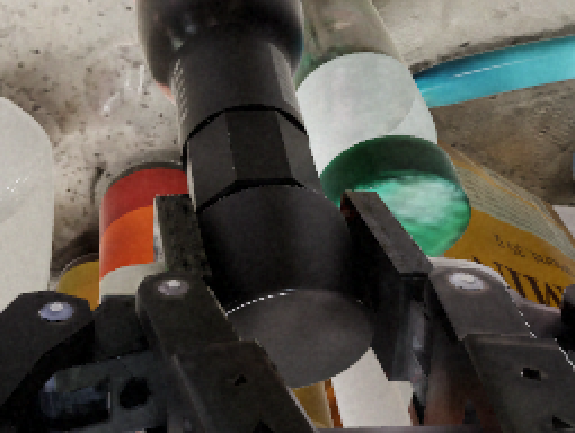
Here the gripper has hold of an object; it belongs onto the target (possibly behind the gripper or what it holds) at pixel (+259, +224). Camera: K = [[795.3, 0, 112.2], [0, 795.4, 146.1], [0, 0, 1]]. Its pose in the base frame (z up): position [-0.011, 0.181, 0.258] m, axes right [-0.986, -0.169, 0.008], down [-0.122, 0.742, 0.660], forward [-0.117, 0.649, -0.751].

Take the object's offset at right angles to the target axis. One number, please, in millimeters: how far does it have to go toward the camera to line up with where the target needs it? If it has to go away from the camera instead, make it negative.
+1.8 mm
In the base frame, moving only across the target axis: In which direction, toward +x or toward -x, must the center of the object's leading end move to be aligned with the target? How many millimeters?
+x, 0.9 mm
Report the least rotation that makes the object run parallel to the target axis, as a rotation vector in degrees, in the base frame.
[0, 1, 0]
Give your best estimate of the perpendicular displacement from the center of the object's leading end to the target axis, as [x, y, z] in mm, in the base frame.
[0.9, -1.6, 0.0]
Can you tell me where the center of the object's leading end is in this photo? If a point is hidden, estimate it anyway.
(263, 242)
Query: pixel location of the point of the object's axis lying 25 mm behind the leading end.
(285, 342)
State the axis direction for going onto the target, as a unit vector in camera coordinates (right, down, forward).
[-0.01, -0.66, 0.75]
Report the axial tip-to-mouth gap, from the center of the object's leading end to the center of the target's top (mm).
3.5 mm
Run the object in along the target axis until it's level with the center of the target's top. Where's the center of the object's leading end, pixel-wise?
(261, 230)
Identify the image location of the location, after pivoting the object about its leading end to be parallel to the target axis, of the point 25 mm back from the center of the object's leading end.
(284, 343)
